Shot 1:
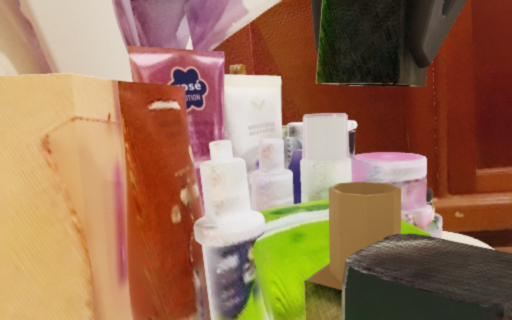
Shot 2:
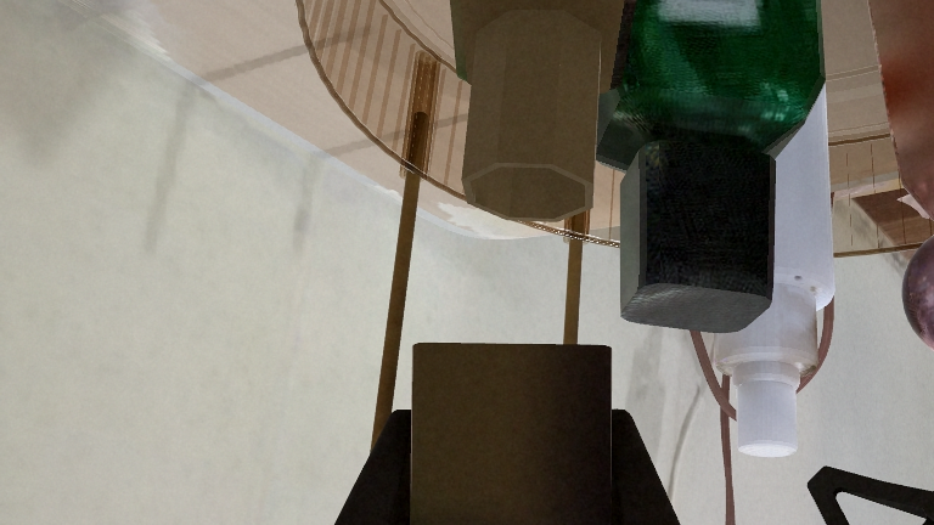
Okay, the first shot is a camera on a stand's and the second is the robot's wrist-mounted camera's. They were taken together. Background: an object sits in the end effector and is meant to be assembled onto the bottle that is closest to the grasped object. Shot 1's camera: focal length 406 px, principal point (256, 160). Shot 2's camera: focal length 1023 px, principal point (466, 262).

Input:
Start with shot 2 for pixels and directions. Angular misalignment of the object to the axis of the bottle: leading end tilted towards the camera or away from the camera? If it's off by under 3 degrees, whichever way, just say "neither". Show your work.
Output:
If it were straight, the object would be seen about 74° from end-on
It's seen about 73° from end-on
Its back end leans 74 - 73 = 1° towards the camera, so its leading end points away from the camera
So: neither

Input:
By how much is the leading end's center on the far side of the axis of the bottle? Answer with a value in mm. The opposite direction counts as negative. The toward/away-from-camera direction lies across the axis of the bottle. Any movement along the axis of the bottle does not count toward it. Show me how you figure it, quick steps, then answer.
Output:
Shot 2: leading end at (511, 377), bottle at (528, 193)
Shot 1: leading end at (372, 84), bottle at (364, 188)
Let g be the gap along the axis, d the offset away from shot 2's camera, and s the offset to the right in shot 2
s ≈ -0.4 mm
In shot 2 it looks 27.5 mm out along the axis: 0.9 g + 0.44 d = 27.5
In shot 1 it looks 35.0 mm out along the axis: 0.98 g - 0.19 d - 0.08 s = 35.0
Solving: g = 34.2 mm, d = -7.5 mm
So: -7.5

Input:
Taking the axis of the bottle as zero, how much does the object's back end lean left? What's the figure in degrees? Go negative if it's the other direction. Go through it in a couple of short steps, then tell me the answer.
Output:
Leading end at (511, 377)
20 mm back along its center line: (509, 512)
If it were straight, that would be at (500, 512)
The difference has a component of 9.5 px right
At about 7.03 px/mm, that's 9.5 / 7.03 = 1.4 mm
Its back end leans asin(1.4 / 20) = 4° that way, so its leading end points left
So: -4

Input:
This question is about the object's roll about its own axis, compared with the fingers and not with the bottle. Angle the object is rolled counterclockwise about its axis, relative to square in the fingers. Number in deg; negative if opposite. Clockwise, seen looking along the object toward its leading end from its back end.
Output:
-2
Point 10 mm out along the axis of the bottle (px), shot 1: (364, 158)
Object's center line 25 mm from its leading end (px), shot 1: (377, 7)
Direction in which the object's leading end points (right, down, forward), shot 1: [-0.03, 0.99, 0.16]
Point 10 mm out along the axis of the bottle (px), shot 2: (523, 248)
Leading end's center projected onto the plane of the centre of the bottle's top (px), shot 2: (527, 173)
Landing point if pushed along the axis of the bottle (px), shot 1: (371, 184)

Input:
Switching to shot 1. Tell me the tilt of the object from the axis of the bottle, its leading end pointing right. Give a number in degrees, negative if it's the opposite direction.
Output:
-4
